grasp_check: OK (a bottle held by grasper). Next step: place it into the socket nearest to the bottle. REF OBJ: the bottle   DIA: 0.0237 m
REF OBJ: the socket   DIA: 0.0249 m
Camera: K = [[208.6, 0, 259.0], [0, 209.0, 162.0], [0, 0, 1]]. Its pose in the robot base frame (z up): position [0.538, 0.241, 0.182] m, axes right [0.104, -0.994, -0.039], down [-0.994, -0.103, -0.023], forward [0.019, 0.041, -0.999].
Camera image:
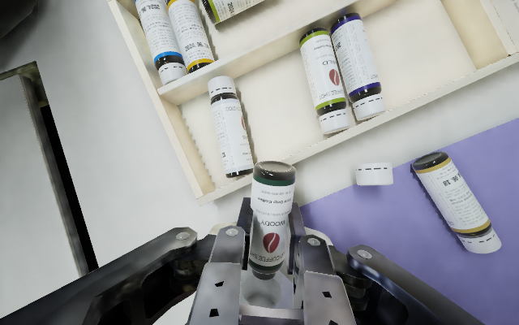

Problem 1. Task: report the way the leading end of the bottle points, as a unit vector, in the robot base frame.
[-0.95, -0.01, -0.30]

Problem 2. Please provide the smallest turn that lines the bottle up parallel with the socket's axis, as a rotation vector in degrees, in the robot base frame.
[0, 2, 0]

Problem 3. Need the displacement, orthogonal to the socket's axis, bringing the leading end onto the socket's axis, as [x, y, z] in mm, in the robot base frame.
[-1.7, 0.3, 6.2]

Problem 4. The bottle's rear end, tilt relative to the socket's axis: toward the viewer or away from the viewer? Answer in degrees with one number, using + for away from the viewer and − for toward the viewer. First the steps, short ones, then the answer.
If it were straight, the bottle would be seen about 48° from end-on
It's seen about 46° from end-on
Its rear end leans 48 - 46 = 2° toward the viewer, so its leading end points away from the viewer
Answer: -2

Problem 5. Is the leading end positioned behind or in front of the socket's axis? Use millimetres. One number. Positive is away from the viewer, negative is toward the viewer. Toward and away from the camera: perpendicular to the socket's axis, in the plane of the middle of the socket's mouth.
6.4

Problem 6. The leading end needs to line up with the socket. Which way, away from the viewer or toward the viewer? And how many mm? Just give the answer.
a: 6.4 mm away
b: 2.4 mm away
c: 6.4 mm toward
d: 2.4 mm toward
c

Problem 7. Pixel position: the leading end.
[263, 269]

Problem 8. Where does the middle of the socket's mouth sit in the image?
[261, 289]

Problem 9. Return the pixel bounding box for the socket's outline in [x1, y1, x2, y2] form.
[241, 274, 281, 308]

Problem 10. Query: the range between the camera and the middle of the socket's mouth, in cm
15.2 cm

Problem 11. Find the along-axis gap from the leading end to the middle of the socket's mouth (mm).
9.1

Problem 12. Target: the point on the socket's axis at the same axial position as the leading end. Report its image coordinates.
[263, 277]

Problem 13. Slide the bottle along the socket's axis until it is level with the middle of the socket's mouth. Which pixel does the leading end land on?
[262, 281]

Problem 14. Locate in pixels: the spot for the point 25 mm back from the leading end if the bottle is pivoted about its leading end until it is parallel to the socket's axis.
[267, 235]
